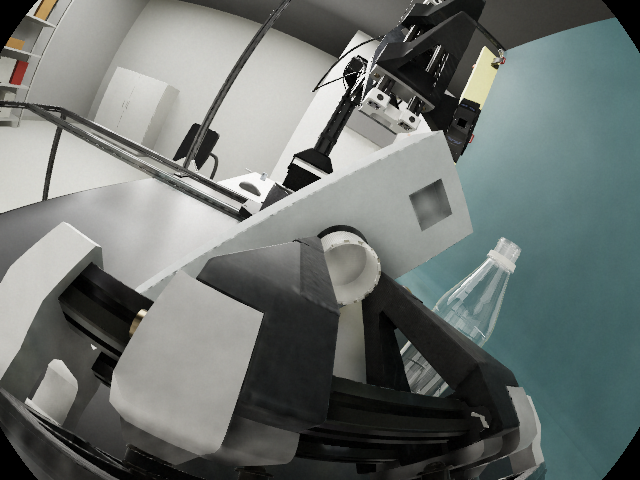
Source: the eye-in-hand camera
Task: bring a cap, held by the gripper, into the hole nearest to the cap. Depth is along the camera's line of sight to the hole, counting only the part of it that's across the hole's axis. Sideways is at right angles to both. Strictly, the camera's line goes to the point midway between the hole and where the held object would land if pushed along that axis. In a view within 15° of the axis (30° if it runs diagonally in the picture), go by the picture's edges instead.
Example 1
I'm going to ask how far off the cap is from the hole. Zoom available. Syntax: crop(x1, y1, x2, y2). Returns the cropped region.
crop(280, 210, 380, 310)
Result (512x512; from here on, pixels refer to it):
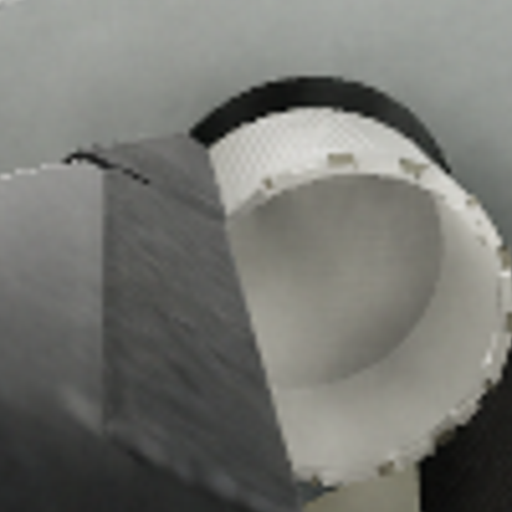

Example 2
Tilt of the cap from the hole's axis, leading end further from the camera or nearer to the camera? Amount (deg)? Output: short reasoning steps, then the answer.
Leading end at x=303, y=253
10 mm back along its center line: x=326, y=293
If it were straight, that would be at x=325, y=294
The difference has a component of 0.6 px nearer to the camera
At about 9.96 px/mm, that's 0.6 / 9.96 = 0.1 mm
Its rear end leans asin(0.1 / 10) = 1° that way, so its leading end points further from the camera
Final answer: 1° further

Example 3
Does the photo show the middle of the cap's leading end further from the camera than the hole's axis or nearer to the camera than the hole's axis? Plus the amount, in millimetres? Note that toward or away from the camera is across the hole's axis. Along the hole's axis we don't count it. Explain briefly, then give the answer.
Leading end at x=303, y=253, hole at x=305, y=228
Gap along the axis ≈ 2.6 mm
Pushed straight in, it lands at x=298, y=243
Its miss has a component of 9.4 px further from the camera
Scale that way ≈ 9.3 px/mm
Offset = 9.4 / 9.3 = 1.0 mm
Final answer: 1.0 mm further

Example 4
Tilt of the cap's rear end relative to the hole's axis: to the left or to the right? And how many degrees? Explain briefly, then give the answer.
Leading end at x=303, y=253
10 mm back along its center line: x=326, y=293
If it were straight, that would be at x=325, y=294
The difference has a component of 1.8 px to the right
At about 11.17 px/mm, that's 1.8 / 11.17 = 0.2 mm
Its rear end leans asin(0.2 / 10) = 1° that way, so its leading end points to the left
Final answer: 1° right
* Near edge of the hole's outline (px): x=235, y=95
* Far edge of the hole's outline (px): x=369, y=350
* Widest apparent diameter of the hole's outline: 312 px
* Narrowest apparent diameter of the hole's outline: 285 px
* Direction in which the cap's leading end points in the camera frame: [-0.13, -0.29, 0.95]
